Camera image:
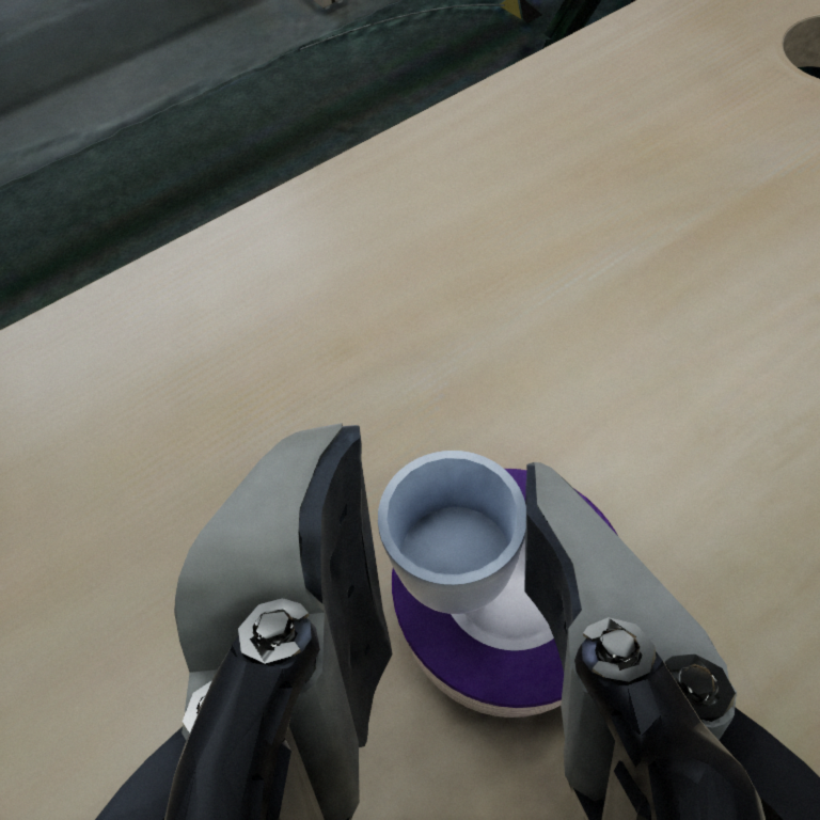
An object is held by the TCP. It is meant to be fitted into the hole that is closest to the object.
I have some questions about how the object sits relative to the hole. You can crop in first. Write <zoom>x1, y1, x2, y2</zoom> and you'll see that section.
<zoom>250, 350, 660, 760</zoom>
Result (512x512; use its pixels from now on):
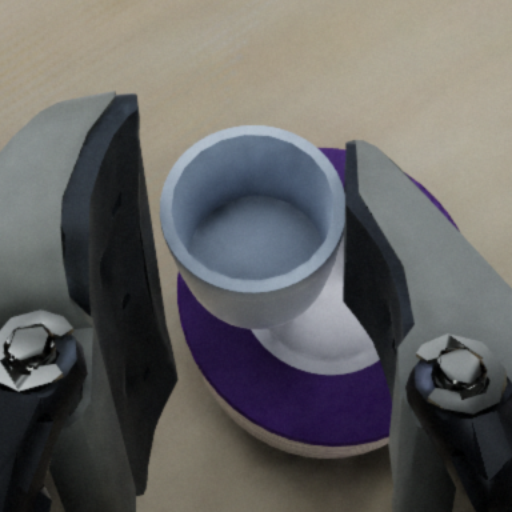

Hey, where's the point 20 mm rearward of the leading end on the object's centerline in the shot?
(252, 211)

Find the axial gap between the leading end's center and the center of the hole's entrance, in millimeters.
15.5 mm

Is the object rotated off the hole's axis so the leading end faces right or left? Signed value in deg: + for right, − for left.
0

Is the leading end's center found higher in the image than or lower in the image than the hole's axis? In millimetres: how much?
Lower, 0.2 mm

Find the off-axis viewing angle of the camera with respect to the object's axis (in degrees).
24°

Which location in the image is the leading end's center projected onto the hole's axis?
(329, 260)

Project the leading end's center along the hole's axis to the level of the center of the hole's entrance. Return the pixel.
(258, 285)

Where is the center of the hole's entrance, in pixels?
(325, 283)

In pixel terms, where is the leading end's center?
(256, 263)

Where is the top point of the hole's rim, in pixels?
(319, 213)

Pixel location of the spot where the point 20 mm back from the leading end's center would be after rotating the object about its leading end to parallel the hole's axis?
(253, 226)

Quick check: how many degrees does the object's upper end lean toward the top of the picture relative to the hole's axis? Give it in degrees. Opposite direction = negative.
7

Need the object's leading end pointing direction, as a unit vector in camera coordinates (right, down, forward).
[0.09, 0.59, 0.80]
